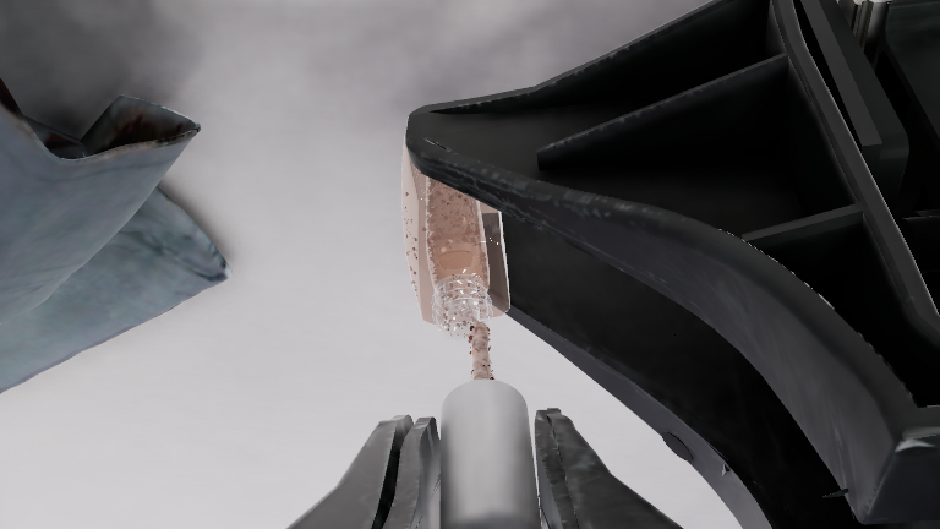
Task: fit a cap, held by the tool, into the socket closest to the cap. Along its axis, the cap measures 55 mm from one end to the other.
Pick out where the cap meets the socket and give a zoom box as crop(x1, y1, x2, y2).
crop(410, 240, 640, 470)
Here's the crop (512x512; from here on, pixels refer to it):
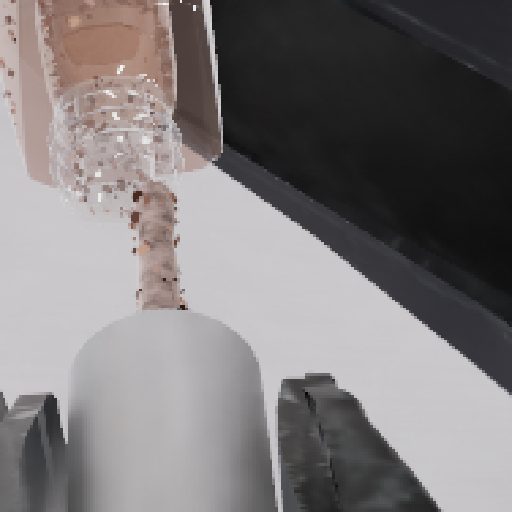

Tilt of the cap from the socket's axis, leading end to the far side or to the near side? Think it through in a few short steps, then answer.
If it were straight, the cap would be seen about 51° from end-on
It's seen about 35° from end-on
Its back end leans 51 - 35 = 16° to the near side, so its leading end points to the far side
So: far side

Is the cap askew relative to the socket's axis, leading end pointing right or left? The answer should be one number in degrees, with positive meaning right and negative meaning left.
1

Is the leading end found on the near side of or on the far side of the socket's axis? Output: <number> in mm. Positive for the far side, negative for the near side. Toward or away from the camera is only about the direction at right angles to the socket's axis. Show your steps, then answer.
Leading end at (152, 196), socket at (118, 191)
Gap along the axis ≈ 2.9 mm
Pushed straight in, it lands at (150, 170)
Its miss has a component of 18.8 px to the near side
Scale that way ≈ 7.3 px/mm
Offset = 18.8 / 7.3 = 2.6 mm
So: -2.6

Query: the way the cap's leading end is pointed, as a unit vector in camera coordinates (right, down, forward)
[-0.03, -0.52, 0.85]
